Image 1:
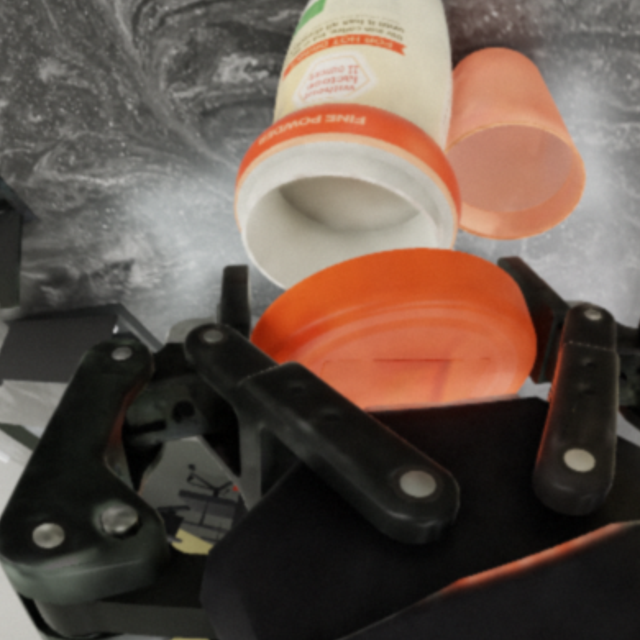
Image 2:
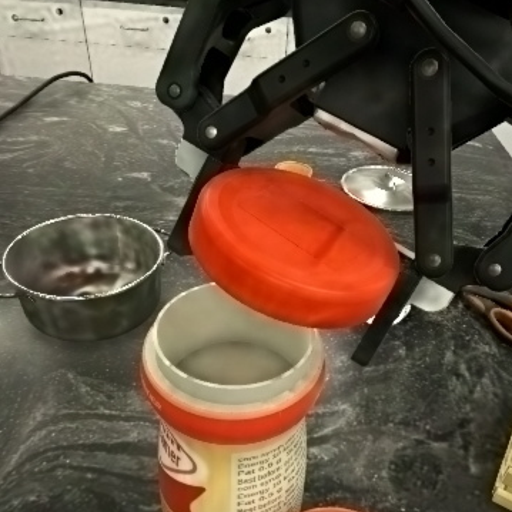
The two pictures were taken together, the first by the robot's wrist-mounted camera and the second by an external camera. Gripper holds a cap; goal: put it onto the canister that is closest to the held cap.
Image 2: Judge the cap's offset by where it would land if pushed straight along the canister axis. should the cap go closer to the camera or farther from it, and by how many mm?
farther from the camera, 1 mm

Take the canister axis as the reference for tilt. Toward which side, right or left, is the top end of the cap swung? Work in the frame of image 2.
right

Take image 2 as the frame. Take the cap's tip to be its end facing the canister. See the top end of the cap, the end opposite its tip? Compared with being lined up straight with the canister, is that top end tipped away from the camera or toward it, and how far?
Toward the camera, 2 degrees.

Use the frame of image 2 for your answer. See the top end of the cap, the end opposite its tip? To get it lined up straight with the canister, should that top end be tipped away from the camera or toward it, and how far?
Away from the camera, 2 degrees.

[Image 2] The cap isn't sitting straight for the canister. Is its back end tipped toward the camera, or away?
Toward

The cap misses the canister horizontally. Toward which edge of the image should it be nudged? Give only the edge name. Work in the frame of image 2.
left

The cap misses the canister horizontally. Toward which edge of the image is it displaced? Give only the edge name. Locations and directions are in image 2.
right
